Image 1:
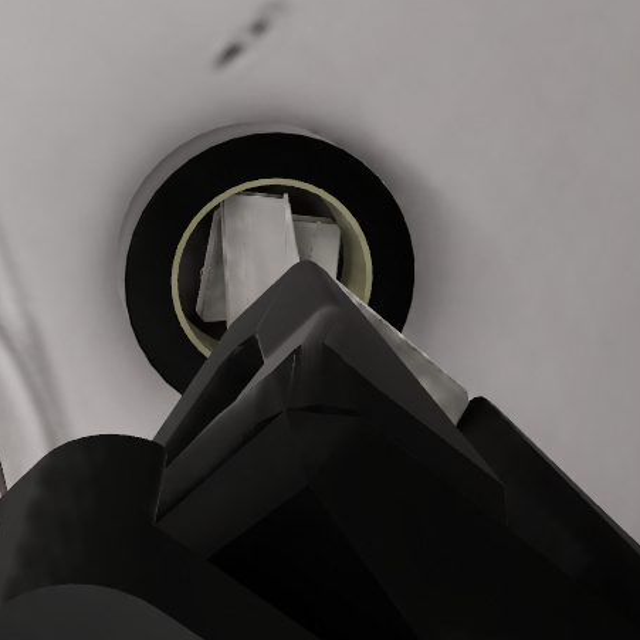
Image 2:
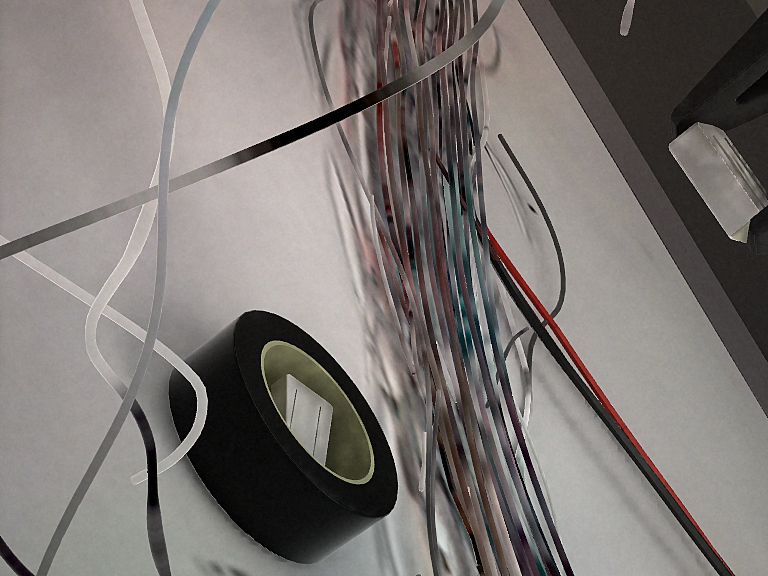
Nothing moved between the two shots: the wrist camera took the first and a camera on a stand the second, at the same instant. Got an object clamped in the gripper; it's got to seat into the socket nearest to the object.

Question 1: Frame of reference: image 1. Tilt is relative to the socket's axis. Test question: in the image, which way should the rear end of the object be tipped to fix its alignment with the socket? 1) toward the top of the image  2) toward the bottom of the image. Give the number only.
1
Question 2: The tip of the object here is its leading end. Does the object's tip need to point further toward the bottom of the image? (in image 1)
Yes
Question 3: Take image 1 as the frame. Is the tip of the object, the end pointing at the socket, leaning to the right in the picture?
No
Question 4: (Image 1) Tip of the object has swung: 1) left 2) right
1
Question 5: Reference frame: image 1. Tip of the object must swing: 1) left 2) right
2
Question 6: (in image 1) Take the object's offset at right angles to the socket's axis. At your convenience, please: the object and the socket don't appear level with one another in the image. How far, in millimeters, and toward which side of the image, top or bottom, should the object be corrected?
Toward the bottom, 7.6 mm
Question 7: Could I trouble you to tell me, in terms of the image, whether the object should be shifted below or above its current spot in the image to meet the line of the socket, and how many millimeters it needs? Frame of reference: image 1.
Below, 7.6 mm
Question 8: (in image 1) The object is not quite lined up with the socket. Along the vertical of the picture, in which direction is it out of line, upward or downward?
Upward
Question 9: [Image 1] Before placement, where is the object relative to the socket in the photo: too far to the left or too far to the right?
It's too far to the left.
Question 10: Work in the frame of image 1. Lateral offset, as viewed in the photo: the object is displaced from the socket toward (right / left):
Left
